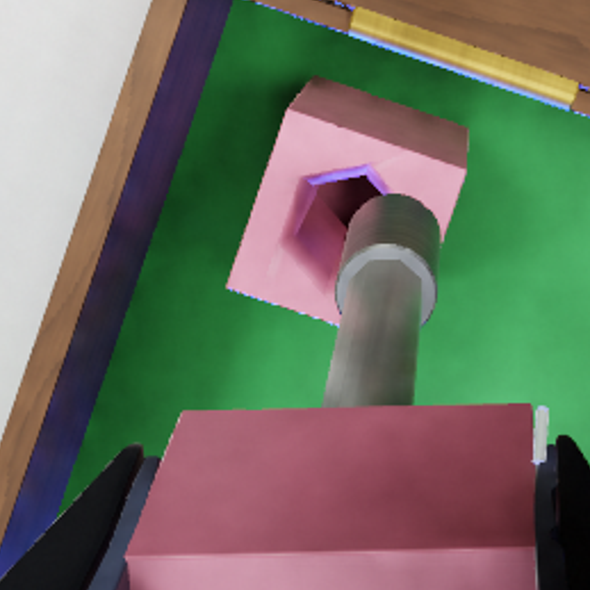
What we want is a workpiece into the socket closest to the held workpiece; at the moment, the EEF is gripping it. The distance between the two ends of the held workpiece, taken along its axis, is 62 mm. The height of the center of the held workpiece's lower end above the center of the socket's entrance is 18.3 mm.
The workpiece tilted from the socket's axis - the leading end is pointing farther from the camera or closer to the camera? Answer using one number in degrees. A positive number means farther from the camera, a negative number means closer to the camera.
-8
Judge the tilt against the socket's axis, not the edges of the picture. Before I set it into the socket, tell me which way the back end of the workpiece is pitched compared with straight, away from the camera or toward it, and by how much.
Away from the camera by 8°
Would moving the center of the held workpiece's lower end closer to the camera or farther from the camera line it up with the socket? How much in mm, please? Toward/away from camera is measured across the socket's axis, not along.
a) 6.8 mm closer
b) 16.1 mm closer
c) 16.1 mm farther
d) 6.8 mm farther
d
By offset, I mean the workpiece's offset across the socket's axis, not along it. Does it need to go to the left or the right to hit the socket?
left
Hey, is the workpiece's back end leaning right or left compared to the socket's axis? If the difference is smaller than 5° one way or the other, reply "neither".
neither
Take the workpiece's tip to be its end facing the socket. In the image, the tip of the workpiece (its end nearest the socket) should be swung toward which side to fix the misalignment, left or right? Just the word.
right
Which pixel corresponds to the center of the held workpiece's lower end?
(394,236)
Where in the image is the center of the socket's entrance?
(346,229)
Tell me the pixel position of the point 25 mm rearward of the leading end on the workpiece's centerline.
(377,347)
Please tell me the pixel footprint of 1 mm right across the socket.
7.3
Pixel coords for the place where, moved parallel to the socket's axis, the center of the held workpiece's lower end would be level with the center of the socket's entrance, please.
(404,194)
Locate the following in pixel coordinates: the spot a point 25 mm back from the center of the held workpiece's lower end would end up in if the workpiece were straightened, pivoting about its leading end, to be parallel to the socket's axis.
(376,314)
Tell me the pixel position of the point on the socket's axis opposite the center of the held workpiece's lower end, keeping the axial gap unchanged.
(329,275)
